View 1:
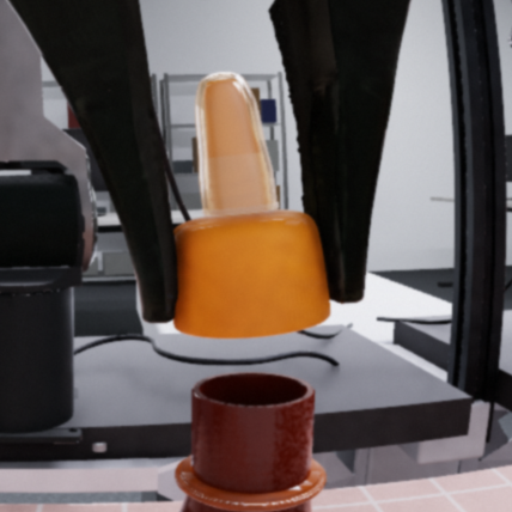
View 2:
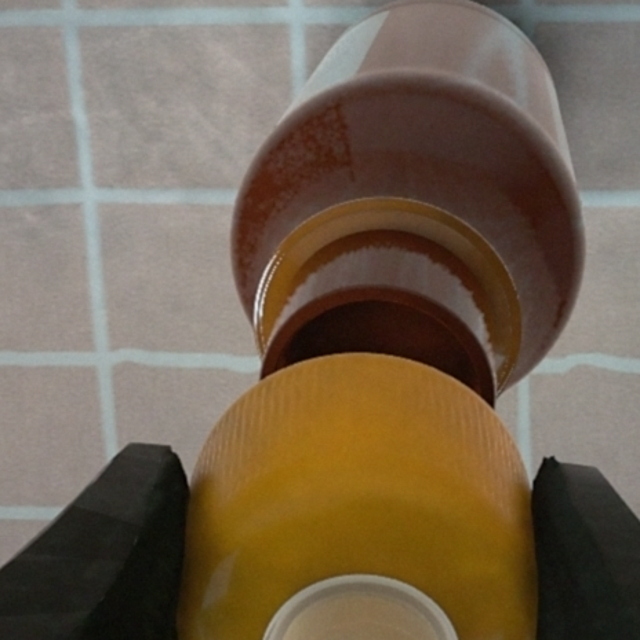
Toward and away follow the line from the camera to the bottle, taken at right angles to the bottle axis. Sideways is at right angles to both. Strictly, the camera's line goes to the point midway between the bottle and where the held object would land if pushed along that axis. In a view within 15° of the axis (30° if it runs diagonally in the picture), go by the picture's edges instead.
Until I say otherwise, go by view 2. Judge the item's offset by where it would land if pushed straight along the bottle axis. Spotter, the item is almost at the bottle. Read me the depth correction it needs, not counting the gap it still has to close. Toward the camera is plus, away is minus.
+5 mm
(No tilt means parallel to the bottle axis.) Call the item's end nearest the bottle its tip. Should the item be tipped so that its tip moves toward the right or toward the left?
Its tip should move toward the right.
